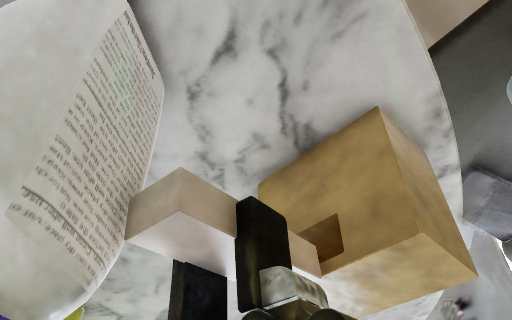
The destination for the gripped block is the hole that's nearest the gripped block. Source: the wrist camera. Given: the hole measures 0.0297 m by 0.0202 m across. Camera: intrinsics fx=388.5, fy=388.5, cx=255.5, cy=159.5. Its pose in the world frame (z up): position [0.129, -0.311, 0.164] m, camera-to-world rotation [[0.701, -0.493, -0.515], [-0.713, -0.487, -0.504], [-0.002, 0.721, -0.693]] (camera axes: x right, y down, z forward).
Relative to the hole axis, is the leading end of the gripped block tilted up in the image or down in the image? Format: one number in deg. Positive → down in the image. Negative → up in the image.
-1
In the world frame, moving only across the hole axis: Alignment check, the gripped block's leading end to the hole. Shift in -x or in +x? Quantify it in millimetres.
5.9 mm +x
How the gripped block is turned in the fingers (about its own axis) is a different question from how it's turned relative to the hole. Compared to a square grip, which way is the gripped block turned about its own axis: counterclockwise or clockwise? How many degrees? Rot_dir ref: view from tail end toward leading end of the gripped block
1 degree counterclockwise
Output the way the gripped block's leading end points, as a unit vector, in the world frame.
[-0.12, -0.99, -0.12]
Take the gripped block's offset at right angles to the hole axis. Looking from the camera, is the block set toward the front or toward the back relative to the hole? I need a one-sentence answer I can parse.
It is set toward the front.
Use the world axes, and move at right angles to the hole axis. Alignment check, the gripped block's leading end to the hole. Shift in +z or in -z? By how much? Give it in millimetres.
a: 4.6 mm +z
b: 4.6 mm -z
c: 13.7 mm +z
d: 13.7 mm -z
d
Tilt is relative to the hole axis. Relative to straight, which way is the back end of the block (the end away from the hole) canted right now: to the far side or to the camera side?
Camera side
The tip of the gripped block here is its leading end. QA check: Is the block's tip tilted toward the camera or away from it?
The tip is tilted 10° away from the camera.
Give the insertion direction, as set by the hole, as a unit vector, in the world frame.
[0.00, -1.00, 0.00]
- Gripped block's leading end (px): (295, 271)
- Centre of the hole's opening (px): (314, 244)
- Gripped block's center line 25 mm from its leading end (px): (258, 254)
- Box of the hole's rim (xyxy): [288, 212, 344, 276]
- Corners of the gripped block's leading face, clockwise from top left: (270, 264), (316, 245), (323, 279), (274, 297)
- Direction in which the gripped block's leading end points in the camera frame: [0.62, 0.45, 0.64]
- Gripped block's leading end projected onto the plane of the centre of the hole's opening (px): (306, 277)
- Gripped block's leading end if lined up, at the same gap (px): (303, 238)
